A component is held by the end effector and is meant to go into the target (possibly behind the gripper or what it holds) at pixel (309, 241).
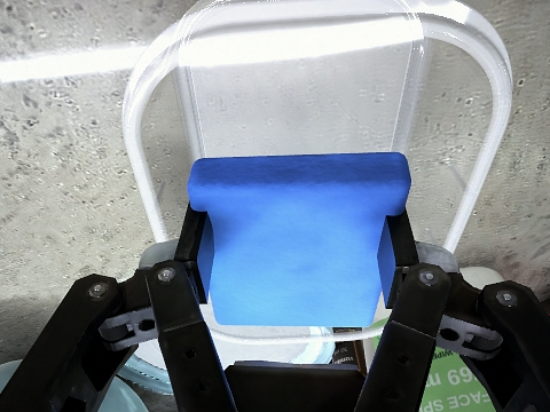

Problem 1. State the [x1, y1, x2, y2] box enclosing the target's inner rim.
[136, 37, 497, 341]
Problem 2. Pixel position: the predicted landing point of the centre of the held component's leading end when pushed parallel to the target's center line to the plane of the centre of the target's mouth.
[293, 227]
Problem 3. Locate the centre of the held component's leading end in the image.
[294, 236]
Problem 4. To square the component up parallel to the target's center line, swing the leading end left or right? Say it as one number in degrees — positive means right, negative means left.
-6
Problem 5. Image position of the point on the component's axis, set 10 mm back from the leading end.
[293, 256]
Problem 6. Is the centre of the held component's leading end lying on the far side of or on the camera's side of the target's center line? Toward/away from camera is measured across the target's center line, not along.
camera's side
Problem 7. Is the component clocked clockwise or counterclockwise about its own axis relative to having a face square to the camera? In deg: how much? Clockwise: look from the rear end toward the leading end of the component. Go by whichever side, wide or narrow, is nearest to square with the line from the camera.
0°
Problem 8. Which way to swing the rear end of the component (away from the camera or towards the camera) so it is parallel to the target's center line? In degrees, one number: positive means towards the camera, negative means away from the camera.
-2
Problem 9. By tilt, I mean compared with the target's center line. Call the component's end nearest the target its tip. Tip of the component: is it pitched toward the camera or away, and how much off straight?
Away, 2°
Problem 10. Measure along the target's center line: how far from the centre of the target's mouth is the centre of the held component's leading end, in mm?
5 mm
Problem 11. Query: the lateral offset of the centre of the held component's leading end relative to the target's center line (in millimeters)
12
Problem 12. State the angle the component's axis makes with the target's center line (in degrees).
6
